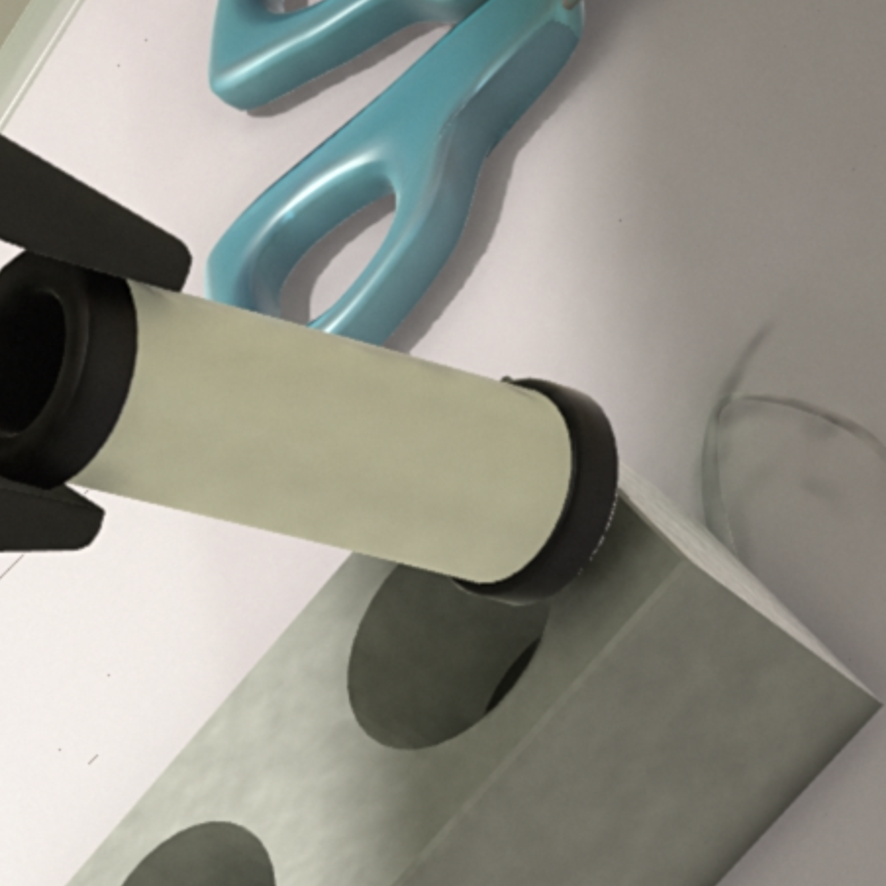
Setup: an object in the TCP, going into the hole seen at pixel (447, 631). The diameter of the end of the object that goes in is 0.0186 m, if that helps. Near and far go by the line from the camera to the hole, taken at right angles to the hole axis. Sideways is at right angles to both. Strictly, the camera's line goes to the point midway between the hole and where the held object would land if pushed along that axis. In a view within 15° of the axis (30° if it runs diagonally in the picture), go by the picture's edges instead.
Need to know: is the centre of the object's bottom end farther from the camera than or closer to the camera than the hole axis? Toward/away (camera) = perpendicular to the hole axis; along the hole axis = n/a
closer
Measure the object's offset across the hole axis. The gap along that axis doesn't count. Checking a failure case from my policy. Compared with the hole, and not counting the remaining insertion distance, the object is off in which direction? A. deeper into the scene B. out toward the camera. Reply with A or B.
B
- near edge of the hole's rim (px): [516, 683]
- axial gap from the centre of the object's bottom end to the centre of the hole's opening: 5.4 mm
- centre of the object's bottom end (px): [543, 497]
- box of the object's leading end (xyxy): [467, 389, 623, 606]
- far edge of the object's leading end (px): [482, 457]
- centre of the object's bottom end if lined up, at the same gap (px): [407, 604]
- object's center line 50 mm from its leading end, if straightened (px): [136, 198]
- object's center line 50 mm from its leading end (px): [66, 354]
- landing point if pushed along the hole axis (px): [583, 526]
